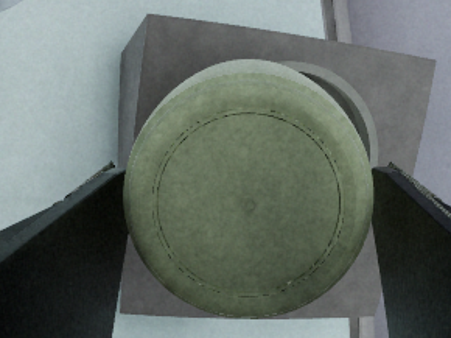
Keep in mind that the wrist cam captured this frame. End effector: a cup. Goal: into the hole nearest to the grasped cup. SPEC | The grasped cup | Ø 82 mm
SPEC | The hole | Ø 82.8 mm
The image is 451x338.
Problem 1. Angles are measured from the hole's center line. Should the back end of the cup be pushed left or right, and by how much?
Right, 11.8°
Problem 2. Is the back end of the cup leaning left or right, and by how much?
Left, 11.8°
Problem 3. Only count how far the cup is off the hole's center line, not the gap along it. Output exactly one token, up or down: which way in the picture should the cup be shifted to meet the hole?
down
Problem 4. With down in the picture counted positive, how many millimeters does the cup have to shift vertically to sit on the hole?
7 mm
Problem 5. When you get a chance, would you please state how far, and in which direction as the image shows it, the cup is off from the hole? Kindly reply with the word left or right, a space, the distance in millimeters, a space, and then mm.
left 19 mm
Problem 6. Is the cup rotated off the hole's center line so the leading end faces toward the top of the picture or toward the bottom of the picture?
down
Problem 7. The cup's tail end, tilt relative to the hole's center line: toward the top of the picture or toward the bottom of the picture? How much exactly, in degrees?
11.0 degrees up
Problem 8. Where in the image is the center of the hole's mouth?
x=285, y=164
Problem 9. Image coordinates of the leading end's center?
x=248, y=160
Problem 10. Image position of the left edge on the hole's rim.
x=191, y=170
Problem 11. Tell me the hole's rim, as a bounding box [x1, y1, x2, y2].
[191, 71, 370, 249]
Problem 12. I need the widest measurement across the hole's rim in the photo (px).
186
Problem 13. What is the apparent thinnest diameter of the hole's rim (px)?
170
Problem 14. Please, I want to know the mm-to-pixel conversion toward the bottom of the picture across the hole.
2.2
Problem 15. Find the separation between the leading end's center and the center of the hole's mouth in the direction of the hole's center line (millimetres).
12
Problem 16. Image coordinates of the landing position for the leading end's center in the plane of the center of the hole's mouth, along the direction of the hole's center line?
x=242, y=152
